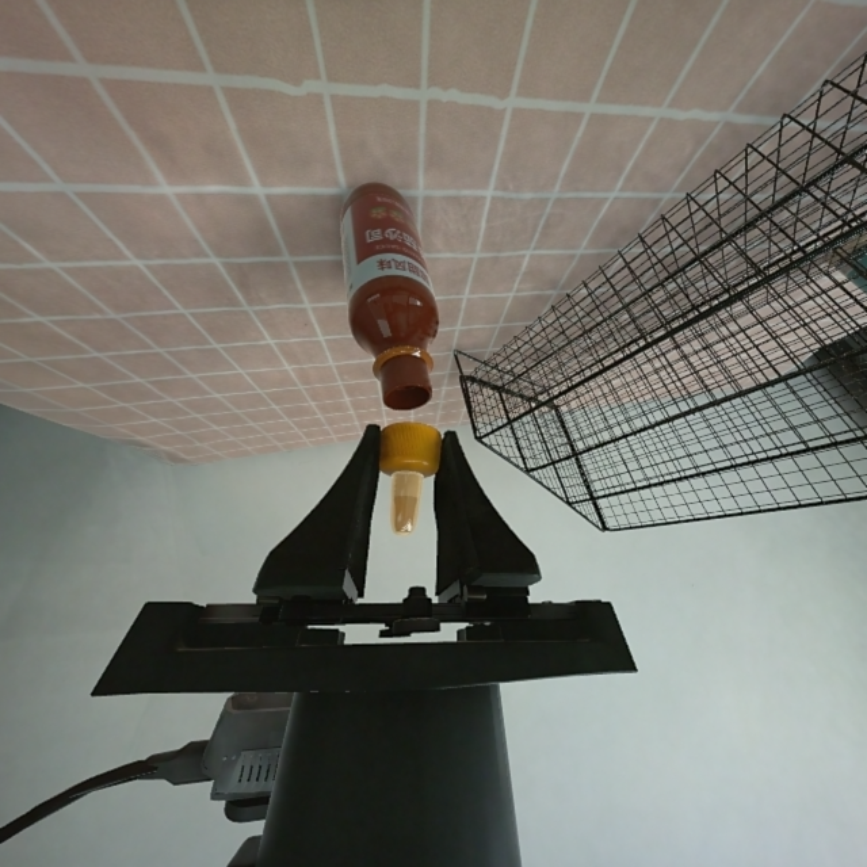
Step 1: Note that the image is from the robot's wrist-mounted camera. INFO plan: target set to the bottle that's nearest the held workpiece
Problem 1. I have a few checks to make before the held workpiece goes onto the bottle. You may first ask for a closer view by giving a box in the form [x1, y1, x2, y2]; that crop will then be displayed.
[280, 340, 490, 550]
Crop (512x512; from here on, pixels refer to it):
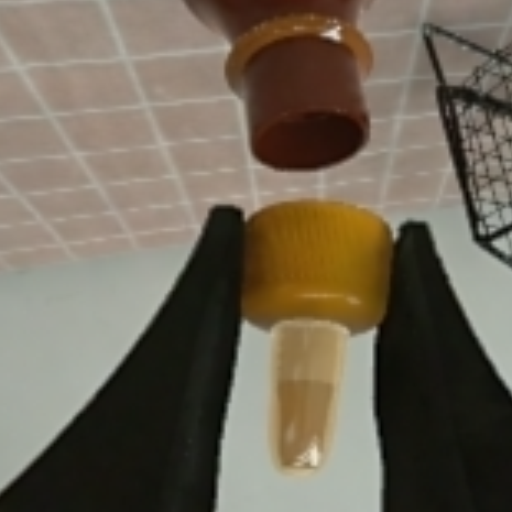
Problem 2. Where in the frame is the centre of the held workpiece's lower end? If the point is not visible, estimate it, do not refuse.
(318,232)
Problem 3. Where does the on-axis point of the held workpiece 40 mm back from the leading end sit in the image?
(306,423)
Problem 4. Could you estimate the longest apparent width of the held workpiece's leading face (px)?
150 px
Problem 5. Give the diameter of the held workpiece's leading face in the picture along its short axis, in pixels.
61 px
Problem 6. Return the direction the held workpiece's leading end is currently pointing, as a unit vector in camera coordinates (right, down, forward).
[0.02, -0.91, 0.41]
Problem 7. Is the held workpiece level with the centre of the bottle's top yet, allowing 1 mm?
no
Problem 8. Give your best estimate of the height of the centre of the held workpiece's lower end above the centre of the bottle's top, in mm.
12.7 mm
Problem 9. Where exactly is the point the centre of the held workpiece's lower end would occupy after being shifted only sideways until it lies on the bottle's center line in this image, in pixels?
(320,199)
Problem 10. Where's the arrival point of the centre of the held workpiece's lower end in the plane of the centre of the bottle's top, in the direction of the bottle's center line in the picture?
(310,180)
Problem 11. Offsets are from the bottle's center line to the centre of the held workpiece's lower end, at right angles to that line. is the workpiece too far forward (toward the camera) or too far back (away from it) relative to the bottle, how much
too far back, 16.0 mm
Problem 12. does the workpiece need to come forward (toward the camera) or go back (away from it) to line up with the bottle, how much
forward, 16.0 mm
